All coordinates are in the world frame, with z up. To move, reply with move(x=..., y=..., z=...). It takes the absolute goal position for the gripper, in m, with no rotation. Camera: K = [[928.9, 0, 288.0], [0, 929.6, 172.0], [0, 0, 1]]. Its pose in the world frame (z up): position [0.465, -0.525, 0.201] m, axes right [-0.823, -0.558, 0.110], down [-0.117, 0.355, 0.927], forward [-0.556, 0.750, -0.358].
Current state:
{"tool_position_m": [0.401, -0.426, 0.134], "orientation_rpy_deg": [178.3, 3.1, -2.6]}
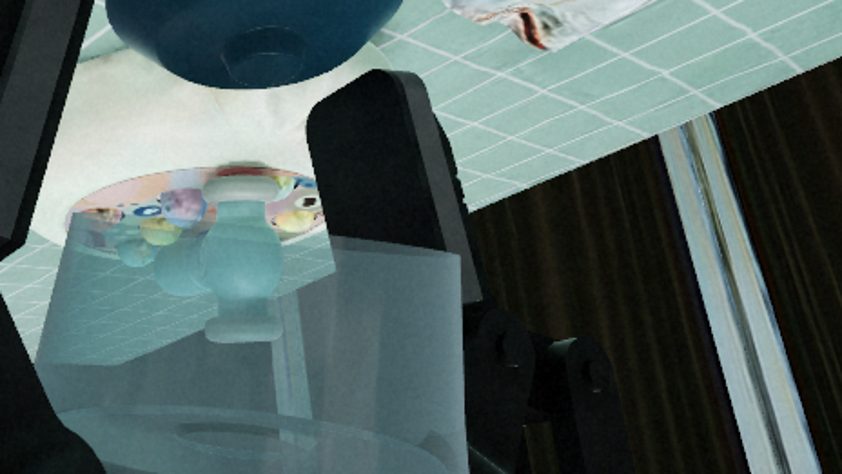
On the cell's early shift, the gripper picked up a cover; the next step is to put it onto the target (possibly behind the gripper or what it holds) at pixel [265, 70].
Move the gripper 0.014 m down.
move(x=0.401, y=-0.426, z=0.120)

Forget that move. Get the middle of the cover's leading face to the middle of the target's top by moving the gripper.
move(x=0.397, y=-0.424, z=0.109)
